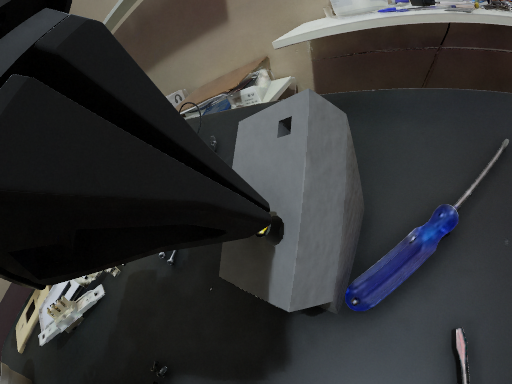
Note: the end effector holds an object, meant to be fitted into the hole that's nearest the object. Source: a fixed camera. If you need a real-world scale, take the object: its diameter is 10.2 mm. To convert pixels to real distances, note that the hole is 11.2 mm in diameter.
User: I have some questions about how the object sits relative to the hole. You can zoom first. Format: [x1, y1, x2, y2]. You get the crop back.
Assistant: [230, 190, 330, 290]
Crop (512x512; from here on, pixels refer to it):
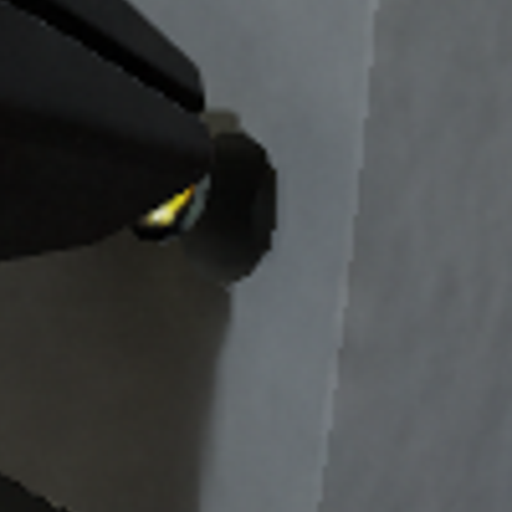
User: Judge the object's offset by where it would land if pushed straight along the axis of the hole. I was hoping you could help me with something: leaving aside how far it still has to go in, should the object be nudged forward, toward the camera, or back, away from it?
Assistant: forward
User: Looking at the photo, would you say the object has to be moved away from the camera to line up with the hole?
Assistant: No
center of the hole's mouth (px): [225, 207]
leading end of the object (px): [177, 174]
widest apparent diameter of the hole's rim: 153 px
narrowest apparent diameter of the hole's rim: 102 px
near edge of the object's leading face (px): [222, 179]
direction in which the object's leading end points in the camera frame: [0.81, 0.16, 0.56]
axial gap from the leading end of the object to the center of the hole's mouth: 1.9 mm
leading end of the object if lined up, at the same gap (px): [205, 205]
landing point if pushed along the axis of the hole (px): [197, 177]
